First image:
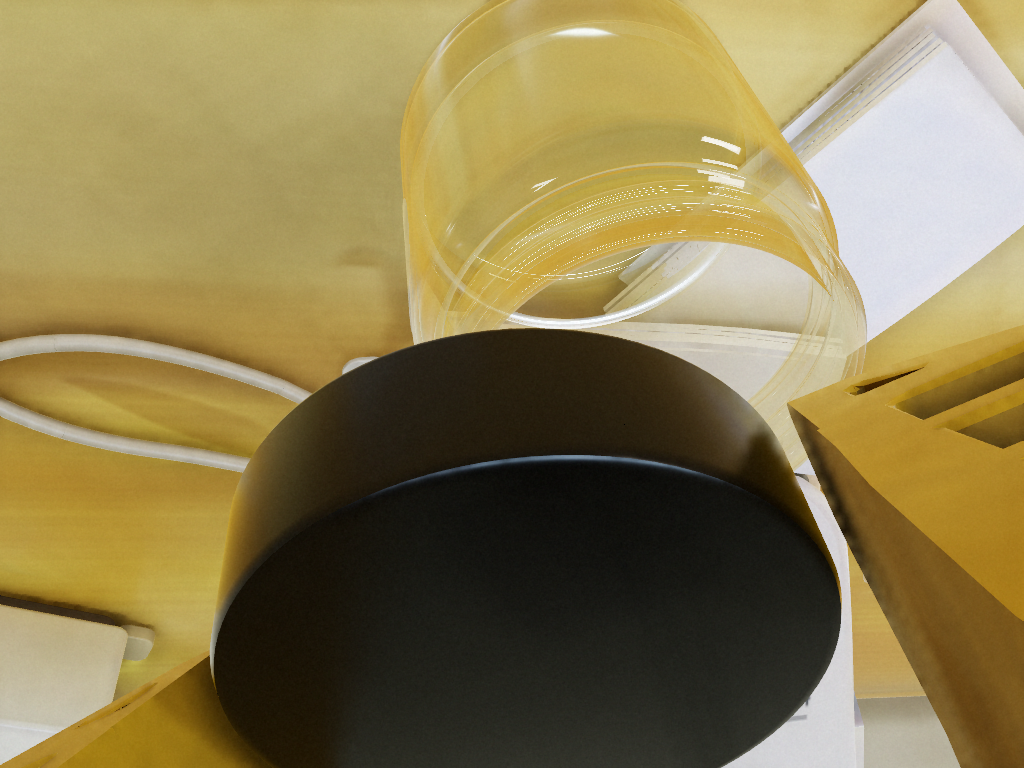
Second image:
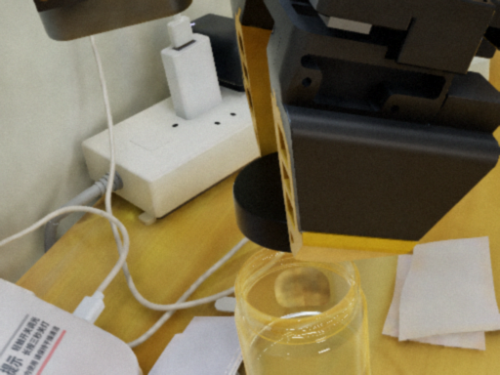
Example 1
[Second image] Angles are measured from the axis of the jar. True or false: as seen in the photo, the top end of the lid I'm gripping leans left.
False
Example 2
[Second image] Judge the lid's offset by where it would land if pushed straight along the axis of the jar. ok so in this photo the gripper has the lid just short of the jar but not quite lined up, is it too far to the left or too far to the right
too far to the right
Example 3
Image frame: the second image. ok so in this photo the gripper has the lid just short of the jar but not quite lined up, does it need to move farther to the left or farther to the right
farther to the left
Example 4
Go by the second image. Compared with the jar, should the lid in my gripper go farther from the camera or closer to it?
It should go closer to the camera.
